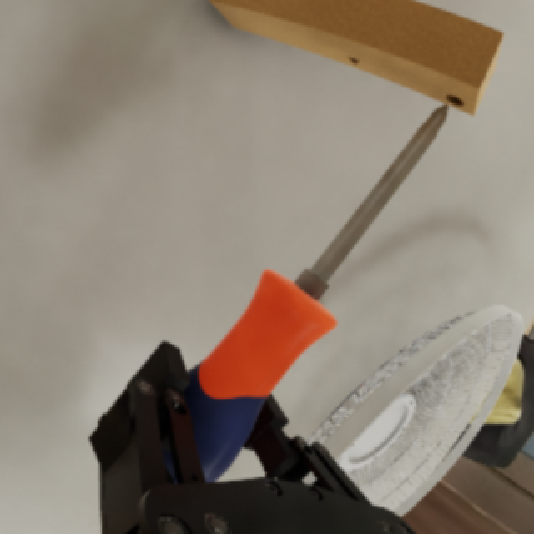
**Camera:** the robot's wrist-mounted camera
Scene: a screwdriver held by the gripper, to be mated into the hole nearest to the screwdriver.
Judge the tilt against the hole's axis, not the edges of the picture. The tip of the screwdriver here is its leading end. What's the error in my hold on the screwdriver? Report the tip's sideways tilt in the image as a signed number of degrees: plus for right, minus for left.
9°

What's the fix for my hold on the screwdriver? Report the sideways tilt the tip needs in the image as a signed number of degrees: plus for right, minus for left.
-9°

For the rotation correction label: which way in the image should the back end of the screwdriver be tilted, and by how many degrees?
Right, 9°

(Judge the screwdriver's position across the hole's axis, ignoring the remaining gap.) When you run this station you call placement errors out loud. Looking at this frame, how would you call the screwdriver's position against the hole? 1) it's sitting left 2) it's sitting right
1

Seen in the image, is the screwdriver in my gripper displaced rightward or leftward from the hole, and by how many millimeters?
Leftward, 1.7 mm

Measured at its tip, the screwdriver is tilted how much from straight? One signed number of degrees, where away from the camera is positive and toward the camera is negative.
+11°

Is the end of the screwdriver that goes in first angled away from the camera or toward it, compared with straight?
away

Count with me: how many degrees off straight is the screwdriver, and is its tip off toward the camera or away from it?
11 degrees, away from the camera.
